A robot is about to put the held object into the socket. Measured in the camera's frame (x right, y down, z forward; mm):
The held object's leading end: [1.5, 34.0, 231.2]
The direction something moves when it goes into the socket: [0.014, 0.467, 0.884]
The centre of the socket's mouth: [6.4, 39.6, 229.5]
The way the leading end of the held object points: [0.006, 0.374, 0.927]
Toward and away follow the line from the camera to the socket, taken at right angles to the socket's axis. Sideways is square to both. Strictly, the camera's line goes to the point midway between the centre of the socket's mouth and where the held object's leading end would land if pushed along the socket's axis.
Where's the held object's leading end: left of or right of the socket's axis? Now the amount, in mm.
Left, 5.0 mm
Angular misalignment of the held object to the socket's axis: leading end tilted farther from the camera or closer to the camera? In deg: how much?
Farther, 6°
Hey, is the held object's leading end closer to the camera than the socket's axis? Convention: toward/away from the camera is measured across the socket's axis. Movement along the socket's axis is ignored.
No
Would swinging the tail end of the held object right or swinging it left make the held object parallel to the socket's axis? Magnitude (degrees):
Left, 1°
